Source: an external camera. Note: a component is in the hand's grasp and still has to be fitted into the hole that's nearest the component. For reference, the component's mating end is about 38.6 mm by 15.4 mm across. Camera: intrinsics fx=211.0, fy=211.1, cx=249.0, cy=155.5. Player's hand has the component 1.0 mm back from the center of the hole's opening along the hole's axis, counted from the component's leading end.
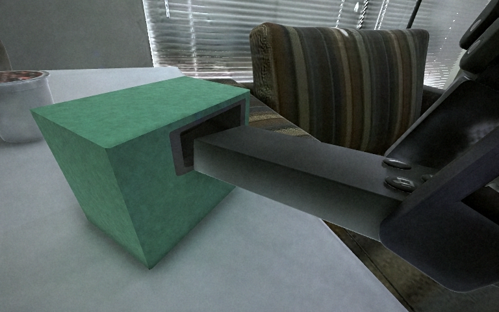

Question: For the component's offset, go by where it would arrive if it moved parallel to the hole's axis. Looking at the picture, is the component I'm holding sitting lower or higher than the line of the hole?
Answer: lower
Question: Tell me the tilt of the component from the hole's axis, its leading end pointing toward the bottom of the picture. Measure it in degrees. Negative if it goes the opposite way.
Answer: 3
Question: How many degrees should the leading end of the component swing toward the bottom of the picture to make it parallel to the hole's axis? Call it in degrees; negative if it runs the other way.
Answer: -3
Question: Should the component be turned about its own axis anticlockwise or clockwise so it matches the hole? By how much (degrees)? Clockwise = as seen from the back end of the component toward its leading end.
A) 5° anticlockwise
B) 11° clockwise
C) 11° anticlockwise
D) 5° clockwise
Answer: C
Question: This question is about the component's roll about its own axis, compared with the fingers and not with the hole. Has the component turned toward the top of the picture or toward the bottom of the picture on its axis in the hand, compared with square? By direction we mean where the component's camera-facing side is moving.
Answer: up
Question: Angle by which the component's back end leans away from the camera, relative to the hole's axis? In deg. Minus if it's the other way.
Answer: -1
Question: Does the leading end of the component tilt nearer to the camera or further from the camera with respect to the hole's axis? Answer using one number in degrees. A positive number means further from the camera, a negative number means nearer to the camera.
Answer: 1
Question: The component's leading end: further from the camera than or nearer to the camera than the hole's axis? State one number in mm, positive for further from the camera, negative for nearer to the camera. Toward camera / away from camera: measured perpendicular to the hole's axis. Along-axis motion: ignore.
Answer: 6
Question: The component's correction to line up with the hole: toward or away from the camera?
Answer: Toward
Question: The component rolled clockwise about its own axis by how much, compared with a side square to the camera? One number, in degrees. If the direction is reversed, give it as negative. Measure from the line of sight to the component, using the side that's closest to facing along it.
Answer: -23
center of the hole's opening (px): (216, 134)
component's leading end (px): (221, 145)
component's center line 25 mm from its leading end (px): (268, 160)
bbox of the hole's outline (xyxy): [179, 103, 240, 171]
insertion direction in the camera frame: [-0.86, -0.31, 0.41]
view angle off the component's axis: 56°
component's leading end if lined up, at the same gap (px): (217, 134)
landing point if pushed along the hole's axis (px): (219, 145)
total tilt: 3°
